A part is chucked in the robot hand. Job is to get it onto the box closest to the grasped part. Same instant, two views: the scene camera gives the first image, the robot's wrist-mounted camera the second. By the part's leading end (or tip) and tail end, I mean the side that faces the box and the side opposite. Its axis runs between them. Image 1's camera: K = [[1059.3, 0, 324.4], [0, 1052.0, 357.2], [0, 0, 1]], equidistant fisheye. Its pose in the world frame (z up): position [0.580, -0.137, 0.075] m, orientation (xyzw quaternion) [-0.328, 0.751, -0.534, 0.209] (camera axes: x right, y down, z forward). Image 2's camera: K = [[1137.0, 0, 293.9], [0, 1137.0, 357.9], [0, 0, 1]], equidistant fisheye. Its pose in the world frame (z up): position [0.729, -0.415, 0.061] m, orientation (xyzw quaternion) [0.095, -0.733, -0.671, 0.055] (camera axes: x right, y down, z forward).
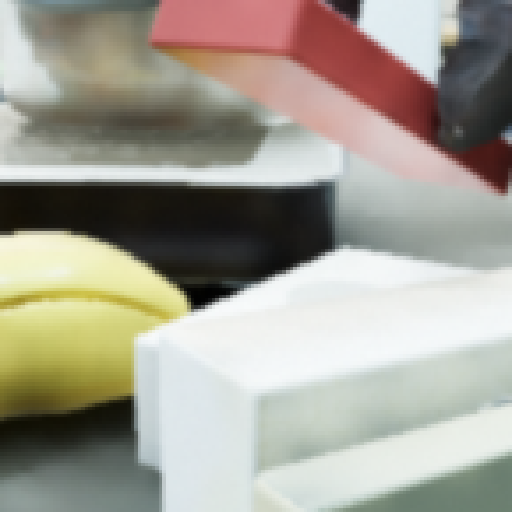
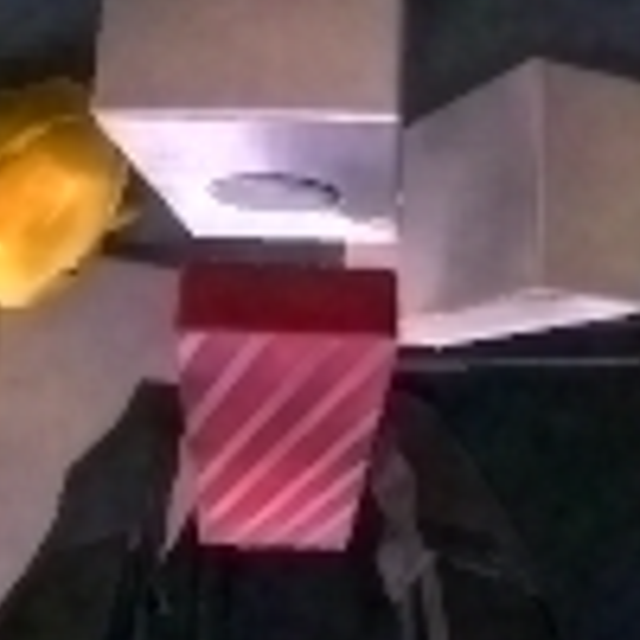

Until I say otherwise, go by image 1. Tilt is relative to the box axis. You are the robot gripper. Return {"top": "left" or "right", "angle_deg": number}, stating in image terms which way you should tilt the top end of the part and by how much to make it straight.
{"top": "left", "angle_deg": 12}
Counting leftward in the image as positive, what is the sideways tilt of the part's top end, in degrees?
-12°
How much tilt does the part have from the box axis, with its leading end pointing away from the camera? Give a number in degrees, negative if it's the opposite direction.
-18
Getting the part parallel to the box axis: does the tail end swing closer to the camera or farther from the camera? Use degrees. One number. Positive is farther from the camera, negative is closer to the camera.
-18
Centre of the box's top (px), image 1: [342, 295]
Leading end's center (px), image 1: [353, 129]
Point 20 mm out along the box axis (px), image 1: [347, 179]
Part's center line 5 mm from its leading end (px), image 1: [361, 100]
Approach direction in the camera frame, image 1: [-0.04, 0.94, 0.34]
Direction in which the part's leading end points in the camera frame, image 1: [-0.26, 0.97, 0.04]
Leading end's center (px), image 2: [280, 403]
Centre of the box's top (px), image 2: [274, 198]
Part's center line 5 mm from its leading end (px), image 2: [279, 435]
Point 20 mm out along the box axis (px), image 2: [267, 337]
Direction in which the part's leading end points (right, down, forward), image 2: [0.02, -0.89, 0.46]
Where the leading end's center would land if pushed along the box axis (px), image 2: [290, 203]
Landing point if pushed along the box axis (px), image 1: [345, 301]
